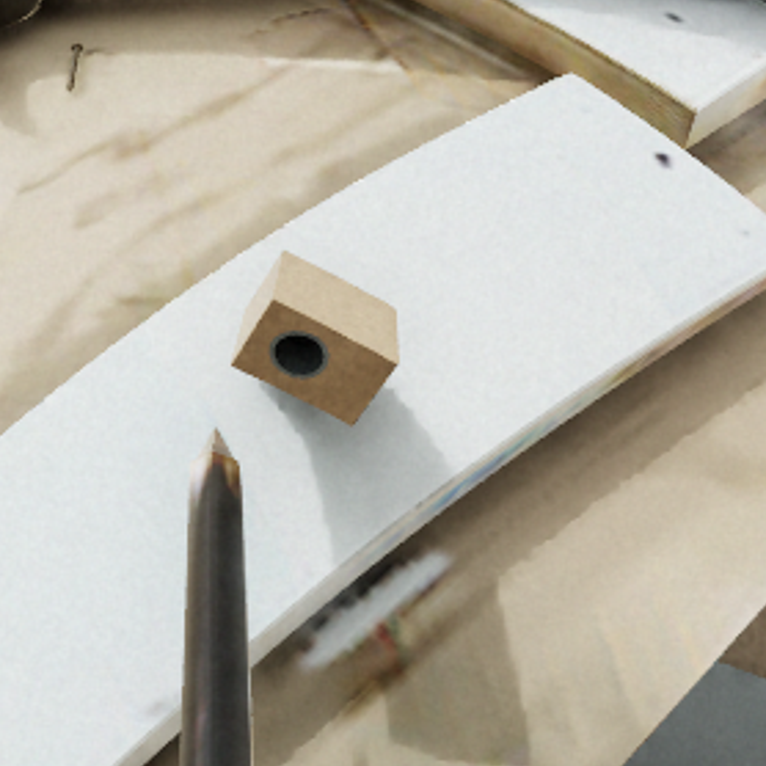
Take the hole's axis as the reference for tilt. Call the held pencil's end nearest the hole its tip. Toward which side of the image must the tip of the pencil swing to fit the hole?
Right
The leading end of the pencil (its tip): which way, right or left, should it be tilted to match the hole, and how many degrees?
Right, 5.8°
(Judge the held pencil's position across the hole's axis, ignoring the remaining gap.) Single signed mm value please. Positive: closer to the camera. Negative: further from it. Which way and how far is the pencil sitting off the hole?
-15.2
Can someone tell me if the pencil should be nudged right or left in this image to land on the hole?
It should be nudged right.
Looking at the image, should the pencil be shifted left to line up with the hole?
No
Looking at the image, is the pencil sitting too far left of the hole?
Yes
